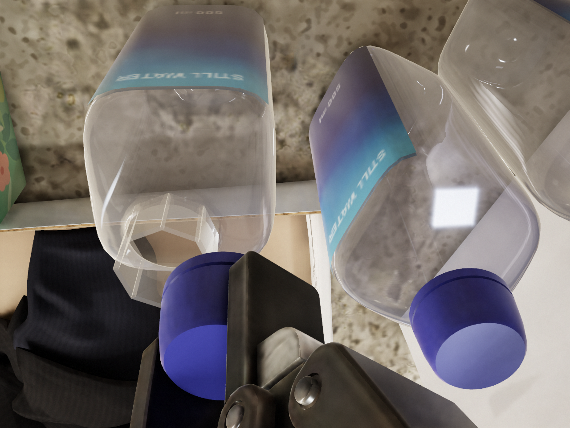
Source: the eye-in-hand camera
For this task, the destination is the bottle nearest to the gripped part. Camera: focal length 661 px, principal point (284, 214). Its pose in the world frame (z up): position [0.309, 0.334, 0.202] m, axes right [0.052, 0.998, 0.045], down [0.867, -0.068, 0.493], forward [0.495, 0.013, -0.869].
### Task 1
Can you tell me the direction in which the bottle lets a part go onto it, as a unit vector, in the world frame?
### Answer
[0.00, 0.00, -1.00]
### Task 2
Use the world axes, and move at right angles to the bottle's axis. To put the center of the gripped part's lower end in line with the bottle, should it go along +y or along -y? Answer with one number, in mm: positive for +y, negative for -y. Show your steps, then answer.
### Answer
Move right ≈ -16.3 mm, along [0.22, 0.98, 0.00]
Move farther from the camera ≈ -0.8 mm, along [0.98, -0.22, 0.00]
y: -16.3 × 0.98 + -0.8 × -0.22 = -15.8 mm
Final answer: -15.8
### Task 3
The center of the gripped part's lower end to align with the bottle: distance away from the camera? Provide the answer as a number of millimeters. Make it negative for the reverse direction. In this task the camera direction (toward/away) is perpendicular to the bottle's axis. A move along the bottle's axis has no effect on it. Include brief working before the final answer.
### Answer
Leading end at (226, 297), bottle at (164, 269)
Gap along the axis ≈ 8.3 mm
Pushed straight on, it lands at (227, 278)
Its miss has a component of 2.6 px farther from the camera
Scale that way ≈ 3.18 px/mm
Offset = 2.6 / 3.18 = 0.8 mm
Final answer: -0.8
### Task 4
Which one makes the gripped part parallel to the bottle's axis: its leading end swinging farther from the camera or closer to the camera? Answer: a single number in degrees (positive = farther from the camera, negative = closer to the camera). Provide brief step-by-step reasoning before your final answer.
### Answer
Leading end at (226, 297)
20 mm back along its center line: (220, 359)
If it were straight, that would be at (223, 351)
The difference has a component of 8.2 px farther from the camera
At about 3.42 px/mm, that's 8.2 / 3.42 = 2.4 mm
Its back end leans asin(2.4 / 20) = 7° that way, so its leading end points closer to the camera
Final answer: 7
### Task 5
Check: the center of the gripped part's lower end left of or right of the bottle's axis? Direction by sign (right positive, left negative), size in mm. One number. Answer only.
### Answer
16.3
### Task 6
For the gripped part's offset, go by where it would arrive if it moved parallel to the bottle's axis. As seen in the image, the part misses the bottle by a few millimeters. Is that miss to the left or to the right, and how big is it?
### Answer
To the right, 16.3 mm
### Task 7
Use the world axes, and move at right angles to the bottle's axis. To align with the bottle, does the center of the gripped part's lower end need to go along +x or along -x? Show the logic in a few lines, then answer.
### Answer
Move right ≈ -16.3 mm, along [0.22, 0.98, 0.00]
Move farther from the camera ≈ -0.8 mm, along [0.98, -0.22, 0.00]
x: -16.3 × 0.22 + -0.8 × 0.98 = -4.4 mm
Final answer: -x
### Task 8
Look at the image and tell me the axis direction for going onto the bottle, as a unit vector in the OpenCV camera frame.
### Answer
[-0.04, -0.49, 0.87]
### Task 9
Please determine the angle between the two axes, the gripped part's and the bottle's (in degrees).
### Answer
7
